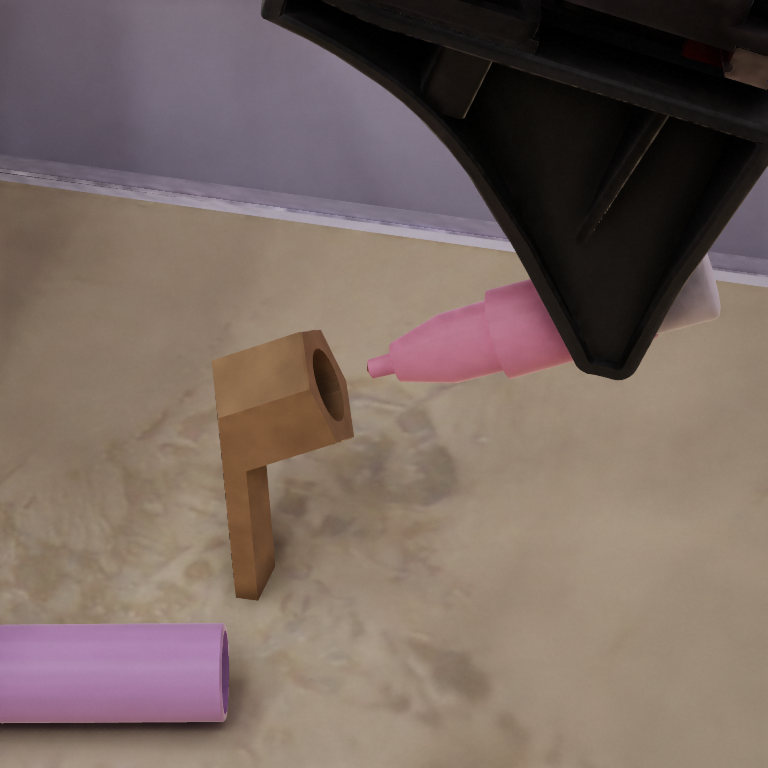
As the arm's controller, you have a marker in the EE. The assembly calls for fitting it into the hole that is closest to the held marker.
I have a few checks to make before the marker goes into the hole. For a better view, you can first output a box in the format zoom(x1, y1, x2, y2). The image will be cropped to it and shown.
zoom(210, 170, 580, 540)
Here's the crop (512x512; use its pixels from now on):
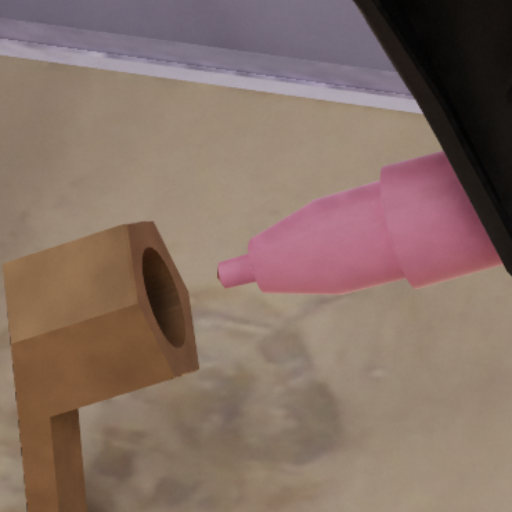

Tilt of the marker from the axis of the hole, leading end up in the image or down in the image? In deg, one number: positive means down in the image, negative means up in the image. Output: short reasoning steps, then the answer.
Leading end at [217, 277]
30 mm back along its center line: [394, 229]
If it were straight, that would be at [391, 221]
The difference has a component of 8.4 px down in the image
At about 6.34 px/mm, that's 8.4 / 6.34 = 1.3 mm
Its tail end leans asin(1.3 / 30) = 2° that way, so its leading end points up in the image
Final answer: -2

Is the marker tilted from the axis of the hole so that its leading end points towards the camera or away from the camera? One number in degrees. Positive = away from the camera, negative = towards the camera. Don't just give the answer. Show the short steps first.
If it were straight, the marker would be seen about 74° from end-on
It's seen about 76° from end-on
Its tail end leans 76 - 74 = 2° away from the camera, so its leading end points towards the camera
Final answer: -2

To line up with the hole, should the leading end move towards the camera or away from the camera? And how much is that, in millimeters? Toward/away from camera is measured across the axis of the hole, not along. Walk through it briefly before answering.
Leading end at [217, 277], hole at [163, 297]
Gap along the axis ≈ 10.8 mm
Pushed straight in, it lands at [155, 296]
Its miss has a component of 8.0 px towards the camera
Scale that way ≈ 1.77 px/mm
Offset = 8.0 / 1.77 = 4.5 mm
Final answer: away, 4.5 mm

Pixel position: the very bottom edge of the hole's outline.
[180, 348]

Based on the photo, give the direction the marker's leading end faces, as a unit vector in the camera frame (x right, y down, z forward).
[-0.94, 0.25, 0.24]

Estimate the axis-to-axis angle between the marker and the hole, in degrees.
3°
